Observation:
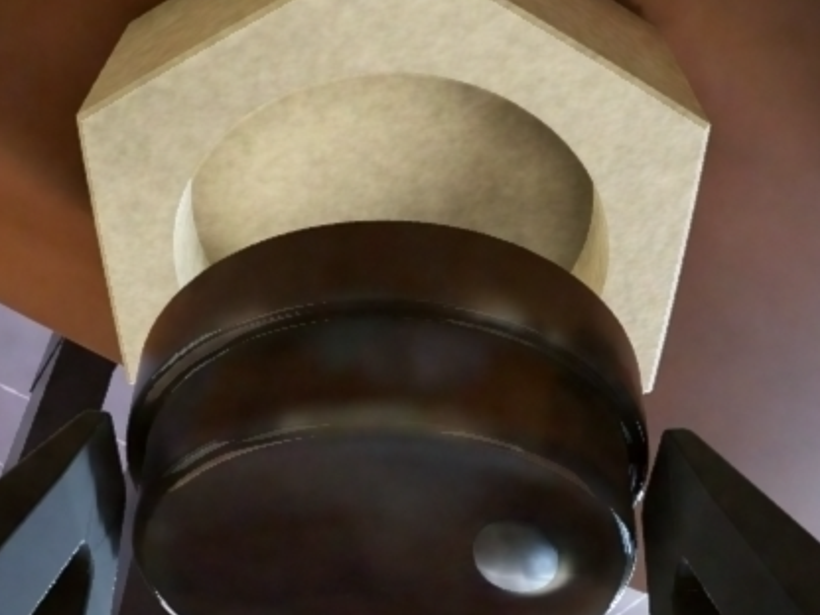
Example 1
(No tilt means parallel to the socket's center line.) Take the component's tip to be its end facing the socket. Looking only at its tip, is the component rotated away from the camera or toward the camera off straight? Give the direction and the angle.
Toward the camera, 3°

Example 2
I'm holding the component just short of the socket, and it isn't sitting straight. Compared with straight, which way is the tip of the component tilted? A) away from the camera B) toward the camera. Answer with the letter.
B
